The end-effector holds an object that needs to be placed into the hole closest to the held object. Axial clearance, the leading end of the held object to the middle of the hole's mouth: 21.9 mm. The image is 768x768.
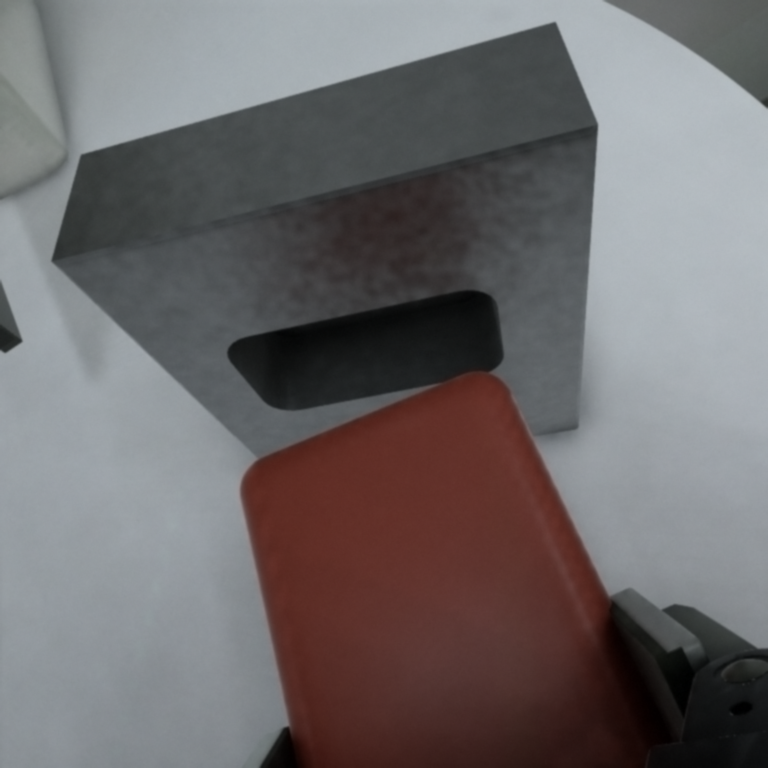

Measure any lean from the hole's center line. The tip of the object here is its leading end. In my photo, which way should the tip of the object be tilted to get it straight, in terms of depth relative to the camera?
Away from the camera
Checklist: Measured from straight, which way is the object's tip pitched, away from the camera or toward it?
The tip is pitched 3° toward the camera.
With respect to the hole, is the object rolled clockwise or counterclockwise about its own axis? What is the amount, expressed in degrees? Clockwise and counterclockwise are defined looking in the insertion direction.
counterclockwise, 1°
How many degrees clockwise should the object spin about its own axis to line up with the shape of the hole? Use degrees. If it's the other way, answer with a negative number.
1
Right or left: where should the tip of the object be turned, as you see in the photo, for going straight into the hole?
right
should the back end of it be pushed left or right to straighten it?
left
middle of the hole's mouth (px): (370,358)
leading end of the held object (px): (375,432)
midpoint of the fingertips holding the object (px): (465,692)
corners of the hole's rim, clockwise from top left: (214,343), (494,283), (506,370), (275,414)
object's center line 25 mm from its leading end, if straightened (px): (382,533)
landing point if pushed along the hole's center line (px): (369,357)
